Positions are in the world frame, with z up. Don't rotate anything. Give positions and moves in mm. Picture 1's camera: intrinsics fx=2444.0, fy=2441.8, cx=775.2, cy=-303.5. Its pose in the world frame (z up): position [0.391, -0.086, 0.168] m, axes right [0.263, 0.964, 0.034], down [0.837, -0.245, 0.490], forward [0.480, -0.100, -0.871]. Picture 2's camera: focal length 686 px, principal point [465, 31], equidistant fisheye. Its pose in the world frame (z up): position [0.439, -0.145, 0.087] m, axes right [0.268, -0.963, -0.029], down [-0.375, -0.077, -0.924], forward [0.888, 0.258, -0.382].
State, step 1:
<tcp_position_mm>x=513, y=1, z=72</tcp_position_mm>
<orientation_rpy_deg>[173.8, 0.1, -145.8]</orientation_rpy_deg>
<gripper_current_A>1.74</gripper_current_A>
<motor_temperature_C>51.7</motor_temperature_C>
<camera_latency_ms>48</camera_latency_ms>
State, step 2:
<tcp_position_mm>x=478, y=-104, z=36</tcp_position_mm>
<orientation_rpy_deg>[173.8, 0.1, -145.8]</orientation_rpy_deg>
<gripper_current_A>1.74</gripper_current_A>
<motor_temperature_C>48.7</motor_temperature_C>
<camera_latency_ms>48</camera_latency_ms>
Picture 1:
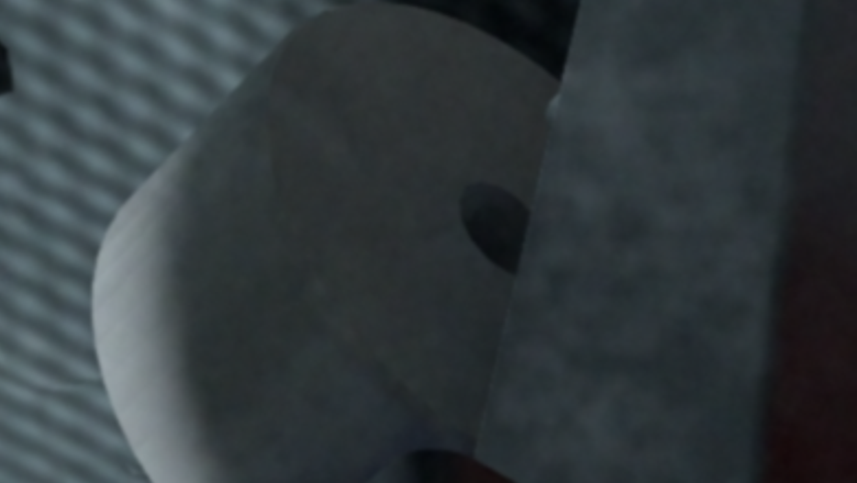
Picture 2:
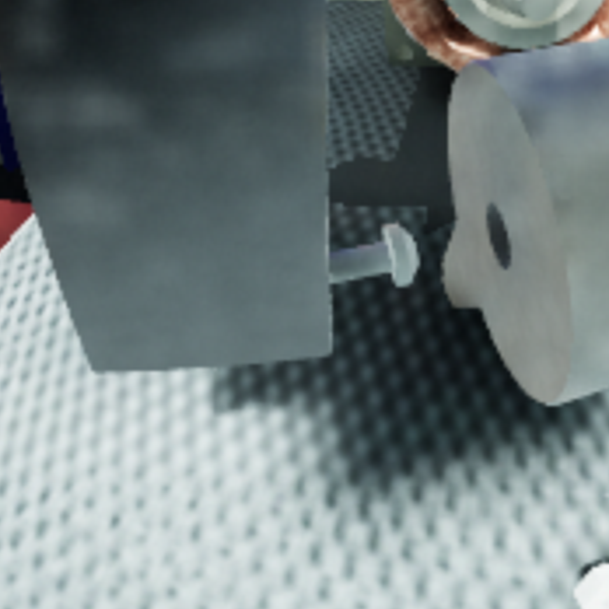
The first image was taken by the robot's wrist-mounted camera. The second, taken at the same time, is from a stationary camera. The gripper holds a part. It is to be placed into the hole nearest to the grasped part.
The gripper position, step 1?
x=513, y=1, z=72

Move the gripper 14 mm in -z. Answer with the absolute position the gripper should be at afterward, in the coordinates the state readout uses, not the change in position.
x=478, y=-104, z=22
